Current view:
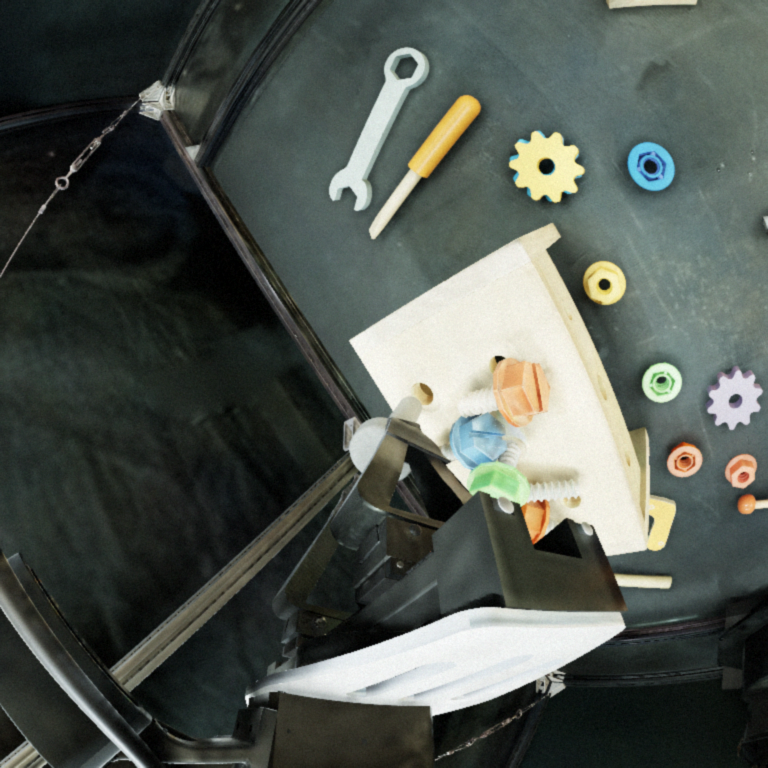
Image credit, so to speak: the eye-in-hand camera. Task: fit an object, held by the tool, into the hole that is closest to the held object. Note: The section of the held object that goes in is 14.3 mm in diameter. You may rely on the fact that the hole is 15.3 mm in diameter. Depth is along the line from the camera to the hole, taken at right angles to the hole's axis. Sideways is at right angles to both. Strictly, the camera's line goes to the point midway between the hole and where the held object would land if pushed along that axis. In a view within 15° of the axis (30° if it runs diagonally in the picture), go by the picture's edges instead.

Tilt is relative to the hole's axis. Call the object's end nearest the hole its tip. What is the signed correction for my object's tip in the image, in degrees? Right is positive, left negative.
6°
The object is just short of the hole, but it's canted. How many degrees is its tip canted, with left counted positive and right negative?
+6°
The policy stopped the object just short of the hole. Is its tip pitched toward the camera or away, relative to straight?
Its tip is pitched away from the camera.
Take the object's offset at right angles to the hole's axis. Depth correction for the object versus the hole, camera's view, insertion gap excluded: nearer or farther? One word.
nearer
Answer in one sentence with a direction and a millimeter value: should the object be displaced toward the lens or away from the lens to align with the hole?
It should be displaced 4 mm toward the lens.
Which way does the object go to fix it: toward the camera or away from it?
Toward the camera, 4 mm.
